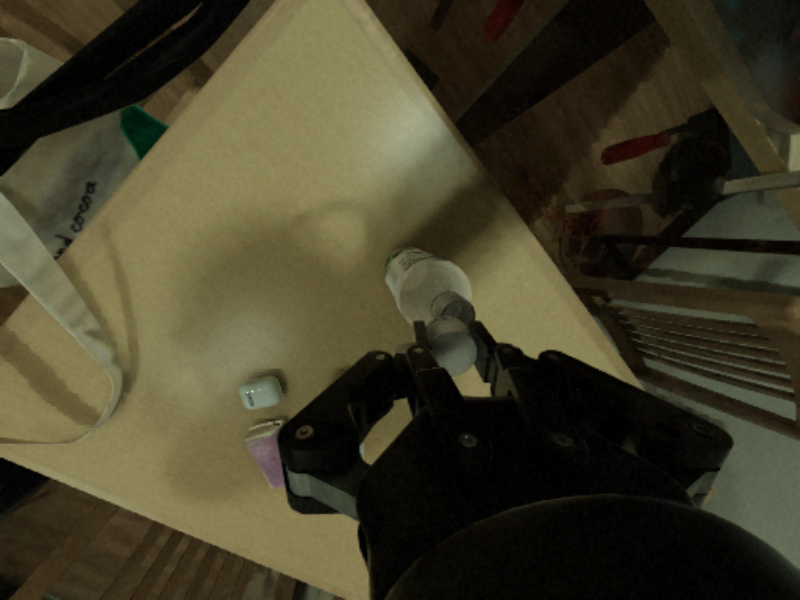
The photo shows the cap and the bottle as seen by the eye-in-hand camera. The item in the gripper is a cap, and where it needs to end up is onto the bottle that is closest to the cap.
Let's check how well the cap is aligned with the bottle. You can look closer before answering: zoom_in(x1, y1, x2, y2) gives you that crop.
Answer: zoom_in(350, 250, 510, 410)
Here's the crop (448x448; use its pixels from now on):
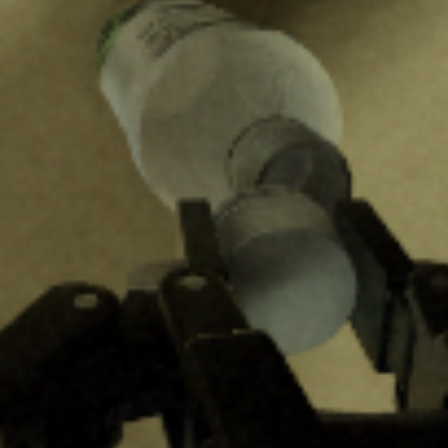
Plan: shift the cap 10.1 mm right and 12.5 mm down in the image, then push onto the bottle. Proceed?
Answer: Not yet. That move goes the wrong way. Tilt the cap's tail end 8 deg right, pivoting on its leading end. Shift the cap 10.1 mm right and 12.5 mm up in the image. Then push it straight on.
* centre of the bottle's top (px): [303, 191]
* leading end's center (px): [267, 249]
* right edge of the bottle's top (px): [353, 188]
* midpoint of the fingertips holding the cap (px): [269, 237]
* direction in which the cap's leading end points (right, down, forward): [-0.01, -0.25, 0.97]
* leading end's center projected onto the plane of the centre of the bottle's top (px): [261, 242]
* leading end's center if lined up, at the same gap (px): [310, 198]
